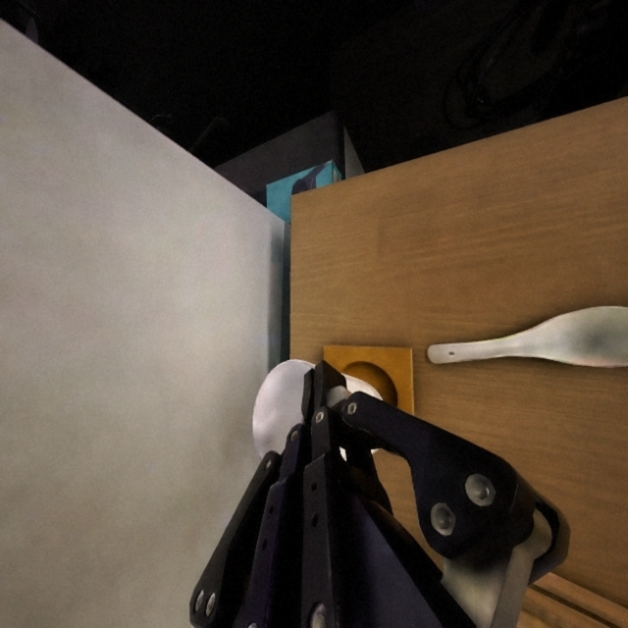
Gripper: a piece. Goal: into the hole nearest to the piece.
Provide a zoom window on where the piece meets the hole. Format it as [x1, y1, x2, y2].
[210, 280, 500, 570]
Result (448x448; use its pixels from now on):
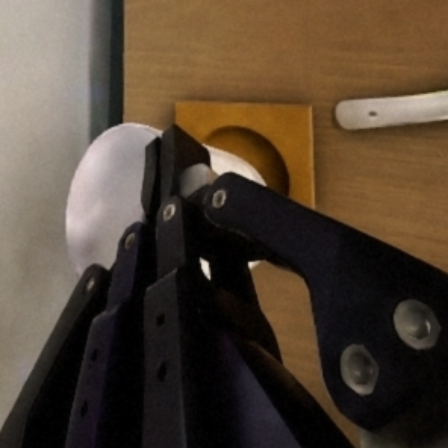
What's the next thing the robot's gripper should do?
Tilt the piece's tail end 14° right and 17° down in the image, pivoting on its leading end. Shift the piece 0.1 cm left and 0.9 cm up in the image. Then push it straight in.
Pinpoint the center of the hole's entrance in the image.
(237, 175)
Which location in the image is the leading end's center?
(222, 210)
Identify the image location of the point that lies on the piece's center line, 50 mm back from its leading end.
(169, 209)
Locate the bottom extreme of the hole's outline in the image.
(237, 225)
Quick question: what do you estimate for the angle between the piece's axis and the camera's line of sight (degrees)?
30°
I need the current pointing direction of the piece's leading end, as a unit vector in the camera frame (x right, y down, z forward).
[0.63, 0.32, 0.71]
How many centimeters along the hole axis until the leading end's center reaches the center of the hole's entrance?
Hard to tell at this size: probably 2.4 to 5.1 cm. A closer look would settle it.
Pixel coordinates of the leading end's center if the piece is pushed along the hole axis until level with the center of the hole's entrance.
(239, 189)
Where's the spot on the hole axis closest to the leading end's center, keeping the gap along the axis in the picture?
(219, 193)
